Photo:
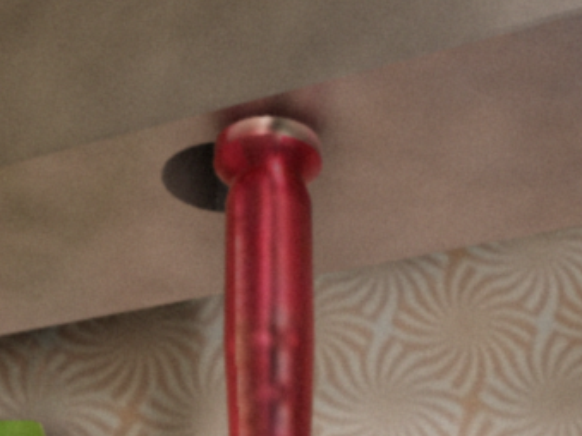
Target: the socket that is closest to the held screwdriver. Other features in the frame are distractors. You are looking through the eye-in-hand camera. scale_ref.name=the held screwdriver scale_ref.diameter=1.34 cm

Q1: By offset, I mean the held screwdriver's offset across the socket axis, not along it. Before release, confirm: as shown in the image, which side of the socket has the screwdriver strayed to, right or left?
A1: Right

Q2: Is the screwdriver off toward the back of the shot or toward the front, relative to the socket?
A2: Toward the front

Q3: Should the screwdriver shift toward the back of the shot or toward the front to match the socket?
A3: Toward the back

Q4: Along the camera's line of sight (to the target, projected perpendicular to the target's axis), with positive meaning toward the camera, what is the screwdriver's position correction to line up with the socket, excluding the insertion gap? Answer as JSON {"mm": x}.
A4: {"mm": -10}

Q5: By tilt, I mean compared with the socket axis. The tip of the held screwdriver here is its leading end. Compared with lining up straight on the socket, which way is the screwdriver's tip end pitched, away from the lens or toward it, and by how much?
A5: Away from the lens, 2°

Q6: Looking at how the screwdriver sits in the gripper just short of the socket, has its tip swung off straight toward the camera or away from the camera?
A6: Its tip has swung 2° away from the camera.
